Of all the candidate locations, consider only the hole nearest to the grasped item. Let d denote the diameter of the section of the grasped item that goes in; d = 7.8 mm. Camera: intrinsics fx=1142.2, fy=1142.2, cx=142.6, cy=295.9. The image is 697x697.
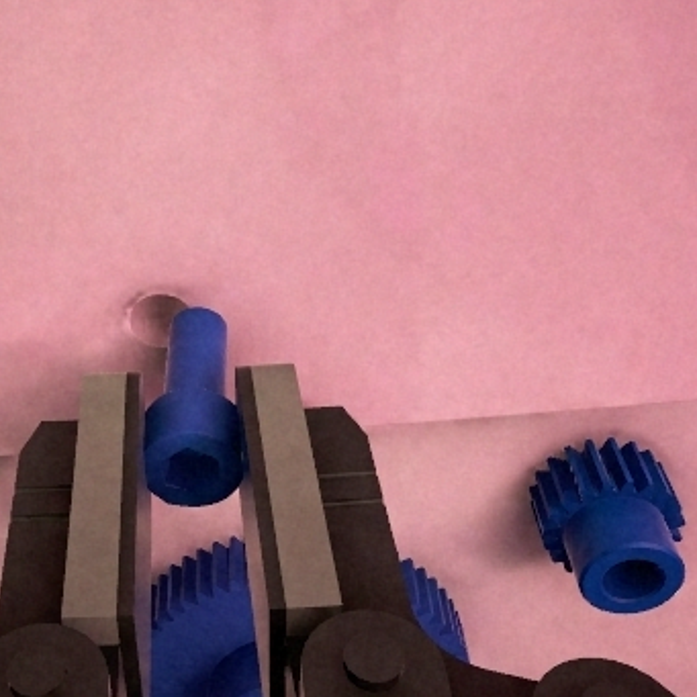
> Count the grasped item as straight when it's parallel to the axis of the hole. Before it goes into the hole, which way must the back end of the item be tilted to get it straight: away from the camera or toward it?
The back end must be tilted 3° toward the camera.
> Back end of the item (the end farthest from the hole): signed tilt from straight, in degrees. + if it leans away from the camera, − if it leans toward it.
3°
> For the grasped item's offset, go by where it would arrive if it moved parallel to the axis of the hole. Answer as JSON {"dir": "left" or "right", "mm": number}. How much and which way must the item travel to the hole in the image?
{"dir": "left", "mm": 5}
